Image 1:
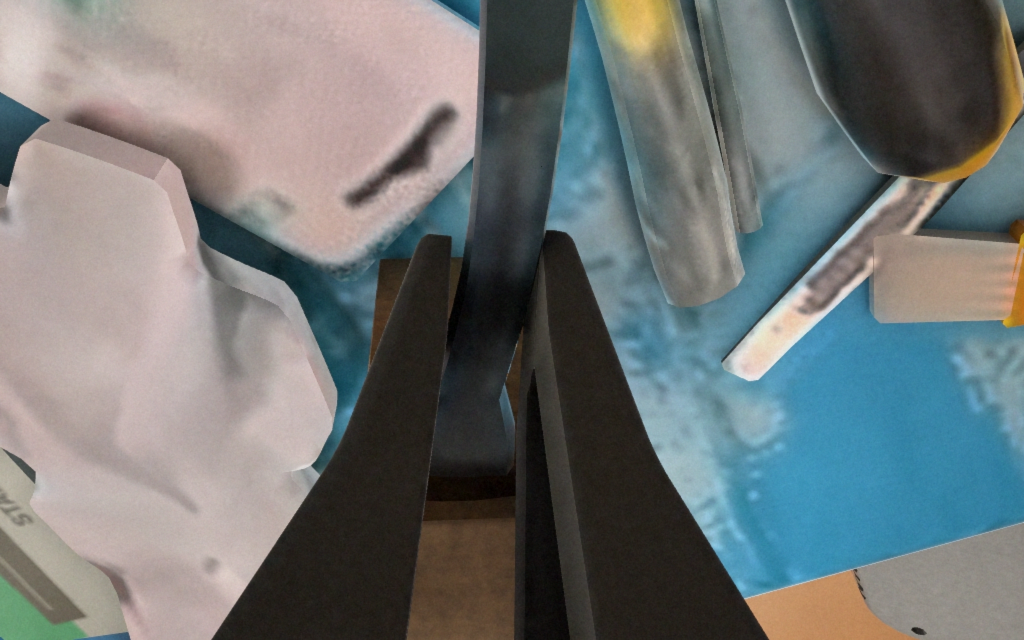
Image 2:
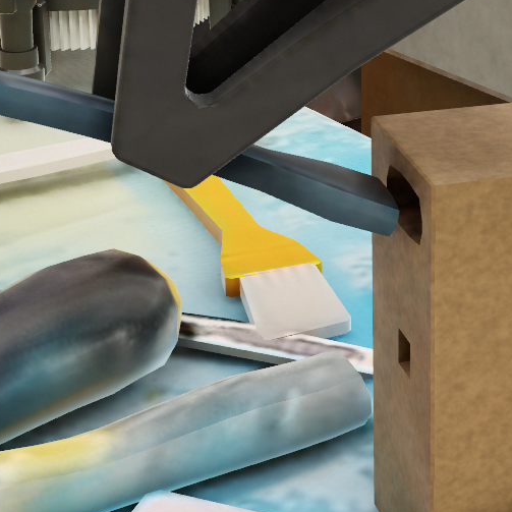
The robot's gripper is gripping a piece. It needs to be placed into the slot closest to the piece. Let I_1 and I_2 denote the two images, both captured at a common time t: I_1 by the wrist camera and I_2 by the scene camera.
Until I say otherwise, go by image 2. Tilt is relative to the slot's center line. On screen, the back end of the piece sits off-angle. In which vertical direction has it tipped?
Up
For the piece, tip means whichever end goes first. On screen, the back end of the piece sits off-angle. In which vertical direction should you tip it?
Down
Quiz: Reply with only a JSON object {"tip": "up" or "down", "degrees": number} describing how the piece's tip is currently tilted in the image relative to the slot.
{"tip": "down", "degrees": 21}
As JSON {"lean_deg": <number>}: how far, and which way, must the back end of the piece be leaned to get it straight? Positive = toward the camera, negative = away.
{"lean_deg": -4}
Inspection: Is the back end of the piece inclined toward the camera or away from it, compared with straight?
The back end is inclined 4° toward the camera.
